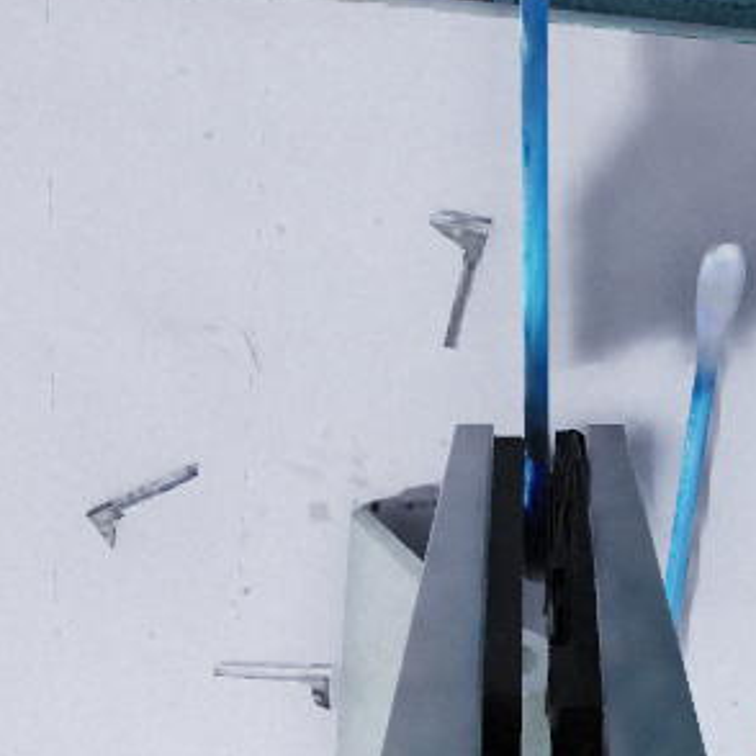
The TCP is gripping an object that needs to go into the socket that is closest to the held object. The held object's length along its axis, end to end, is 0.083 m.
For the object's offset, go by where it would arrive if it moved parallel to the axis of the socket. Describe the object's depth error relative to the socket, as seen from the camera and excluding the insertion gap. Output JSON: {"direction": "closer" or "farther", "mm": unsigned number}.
{"direction": "closer", "mm": 1}

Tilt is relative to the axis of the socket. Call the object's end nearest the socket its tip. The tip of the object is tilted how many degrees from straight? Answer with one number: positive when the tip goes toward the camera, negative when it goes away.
+2.2°

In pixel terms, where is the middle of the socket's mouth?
(509, 658)

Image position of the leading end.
(538, 580)

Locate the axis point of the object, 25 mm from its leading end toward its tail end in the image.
(537, 358)

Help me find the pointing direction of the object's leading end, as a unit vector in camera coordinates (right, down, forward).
[0.04, 0.88, 0.47]

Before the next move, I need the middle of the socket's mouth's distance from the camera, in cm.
18.5 cm

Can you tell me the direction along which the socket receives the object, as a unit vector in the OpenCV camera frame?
[-0.07, 0.86, 0.51]

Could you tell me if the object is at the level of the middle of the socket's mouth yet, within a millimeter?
No

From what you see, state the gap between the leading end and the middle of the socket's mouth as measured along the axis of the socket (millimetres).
11 mm

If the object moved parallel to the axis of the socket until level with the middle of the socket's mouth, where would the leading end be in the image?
(526, 668)

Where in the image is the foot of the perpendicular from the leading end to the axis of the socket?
(520, 570)
